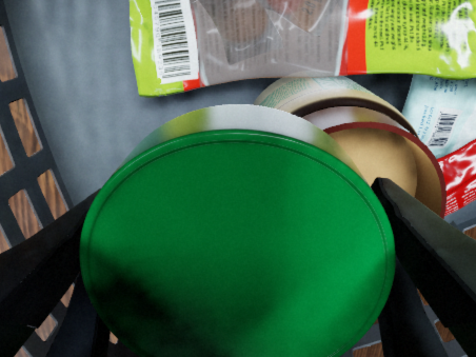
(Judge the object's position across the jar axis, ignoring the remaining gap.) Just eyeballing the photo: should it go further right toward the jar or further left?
It should go further right.
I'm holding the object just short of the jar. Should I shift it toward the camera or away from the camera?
I should shift it away from the camera.
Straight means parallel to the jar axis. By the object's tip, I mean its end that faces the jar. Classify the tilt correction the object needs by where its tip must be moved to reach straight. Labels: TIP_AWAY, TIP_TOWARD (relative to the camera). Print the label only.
TIP_TOWARD
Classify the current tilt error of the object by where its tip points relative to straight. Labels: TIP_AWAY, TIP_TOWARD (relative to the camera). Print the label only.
TIP_AWAY
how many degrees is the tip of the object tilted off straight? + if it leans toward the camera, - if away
-2°
